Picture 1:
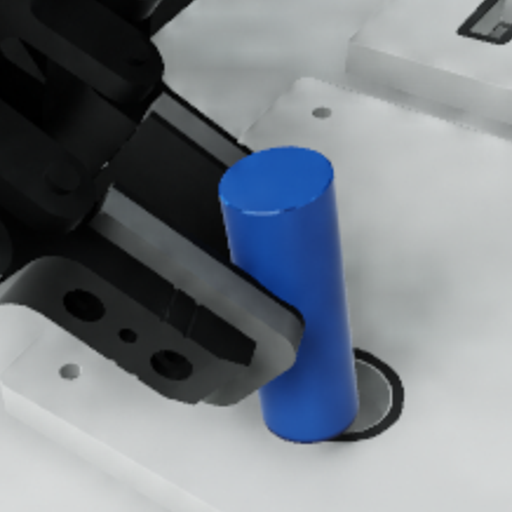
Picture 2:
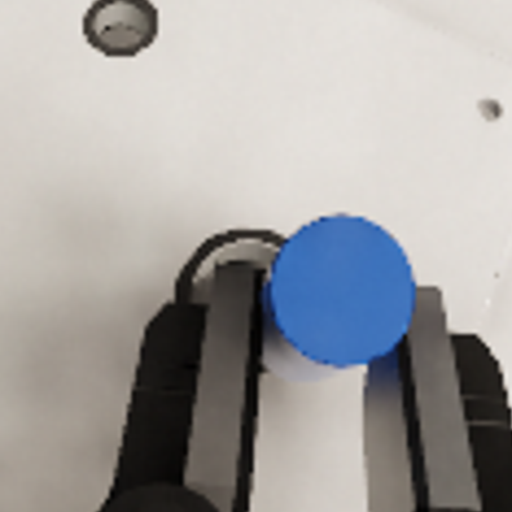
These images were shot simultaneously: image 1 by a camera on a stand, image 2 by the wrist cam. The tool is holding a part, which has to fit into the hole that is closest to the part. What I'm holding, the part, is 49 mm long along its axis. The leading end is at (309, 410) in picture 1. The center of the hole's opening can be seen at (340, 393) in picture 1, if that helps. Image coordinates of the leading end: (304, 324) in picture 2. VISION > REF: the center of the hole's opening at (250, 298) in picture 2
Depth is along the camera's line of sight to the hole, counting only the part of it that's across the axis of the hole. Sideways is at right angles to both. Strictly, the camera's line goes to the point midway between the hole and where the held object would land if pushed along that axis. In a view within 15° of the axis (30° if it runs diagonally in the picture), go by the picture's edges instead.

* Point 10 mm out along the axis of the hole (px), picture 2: (258, 279)
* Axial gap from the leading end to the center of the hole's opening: 3.4 mm
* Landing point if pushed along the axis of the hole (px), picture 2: (300, 330)
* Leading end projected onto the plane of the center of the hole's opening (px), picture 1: (308, 422)

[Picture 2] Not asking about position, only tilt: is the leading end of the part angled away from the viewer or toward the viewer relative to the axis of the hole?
Away

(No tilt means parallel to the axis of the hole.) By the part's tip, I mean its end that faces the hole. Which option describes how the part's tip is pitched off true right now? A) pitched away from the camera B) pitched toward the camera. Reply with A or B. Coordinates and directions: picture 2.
A

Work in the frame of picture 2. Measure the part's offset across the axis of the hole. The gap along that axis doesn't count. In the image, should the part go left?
Yes

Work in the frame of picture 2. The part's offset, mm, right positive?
8.6 mm

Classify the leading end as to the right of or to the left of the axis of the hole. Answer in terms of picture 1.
Left

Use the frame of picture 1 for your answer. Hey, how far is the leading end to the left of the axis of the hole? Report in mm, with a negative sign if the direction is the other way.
4.6

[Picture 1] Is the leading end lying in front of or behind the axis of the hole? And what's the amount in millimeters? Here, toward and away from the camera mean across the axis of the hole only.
In front, 7.3 mm

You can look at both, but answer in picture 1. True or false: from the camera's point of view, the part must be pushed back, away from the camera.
True
